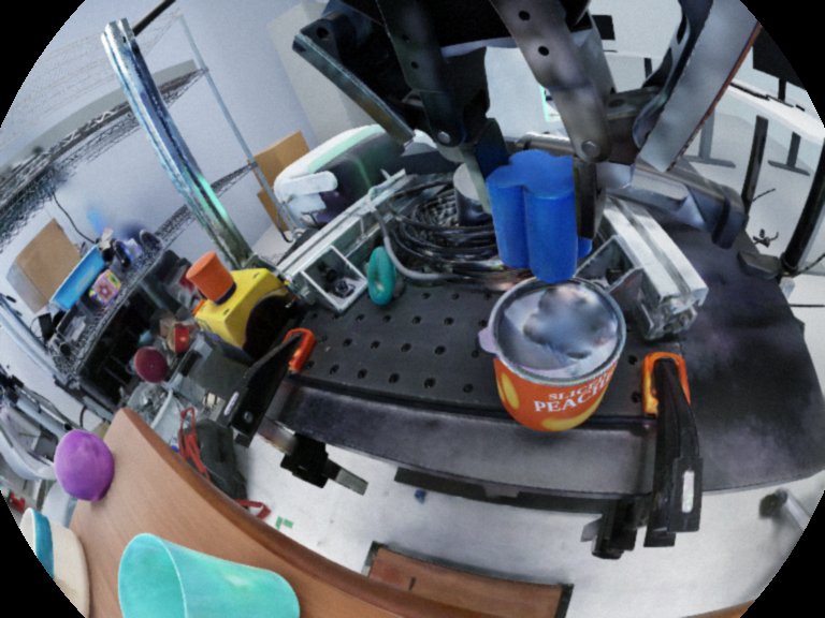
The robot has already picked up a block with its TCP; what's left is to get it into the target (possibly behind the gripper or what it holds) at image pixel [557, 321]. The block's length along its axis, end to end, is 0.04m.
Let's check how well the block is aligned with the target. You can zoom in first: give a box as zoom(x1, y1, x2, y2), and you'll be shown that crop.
zoom(360, 70, 760, 470)
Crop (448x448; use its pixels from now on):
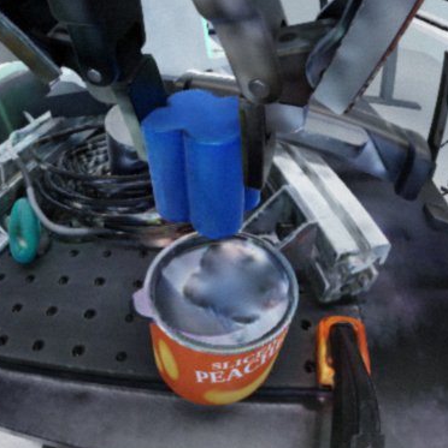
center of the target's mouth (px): [221, 282]

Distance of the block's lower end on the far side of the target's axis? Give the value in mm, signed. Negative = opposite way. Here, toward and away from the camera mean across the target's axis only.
23.0

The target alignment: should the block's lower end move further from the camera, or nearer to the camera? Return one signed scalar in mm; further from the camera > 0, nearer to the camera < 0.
-23.0

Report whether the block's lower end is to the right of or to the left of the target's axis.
left

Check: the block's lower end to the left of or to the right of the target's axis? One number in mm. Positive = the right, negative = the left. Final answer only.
-6.6
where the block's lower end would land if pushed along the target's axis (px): [208, 241]
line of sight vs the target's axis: 39°
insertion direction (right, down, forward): [0.29, 0.66, 0.69]
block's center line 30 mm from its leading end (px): [205, 136]

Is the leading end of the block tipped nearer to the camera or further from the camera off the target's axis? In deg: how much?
further, 2°
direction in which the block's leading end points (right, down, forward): [0.31, 0.64, 0.70]

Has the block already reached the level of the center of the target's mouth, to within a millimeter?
no
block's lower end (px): [208, 201]
